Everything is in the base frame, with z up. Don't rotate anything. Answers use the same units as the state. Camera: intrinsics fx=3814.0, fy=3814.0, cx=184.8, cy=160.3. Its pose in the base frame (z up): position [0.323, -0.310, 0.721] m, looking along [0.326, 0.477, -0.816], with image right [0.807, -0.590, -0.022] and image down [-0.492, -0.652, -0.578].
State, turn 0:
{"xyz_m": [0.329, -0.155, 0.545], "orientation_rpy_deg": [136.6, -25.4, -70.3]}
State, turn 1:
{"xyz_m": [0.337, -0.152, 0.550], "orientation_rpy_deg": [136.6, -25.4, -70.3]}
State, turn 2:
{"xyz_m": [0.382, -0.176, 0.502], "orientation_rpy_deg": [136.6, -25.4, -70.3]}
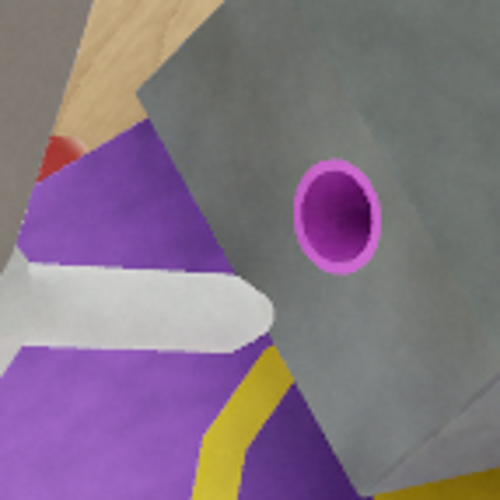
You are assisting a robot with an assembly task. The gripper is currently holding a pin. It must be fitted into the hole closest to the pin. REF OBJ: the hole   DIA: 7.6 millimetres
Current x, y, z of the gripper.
[0.382, -0.176, 0.502]
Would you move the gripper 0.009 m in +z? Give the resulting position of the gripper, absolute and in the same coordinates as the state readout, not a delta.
[0.382, -0.176, 0.511]
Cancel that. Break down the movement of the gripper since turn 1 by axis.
[0.045, -0.024, -0.048]
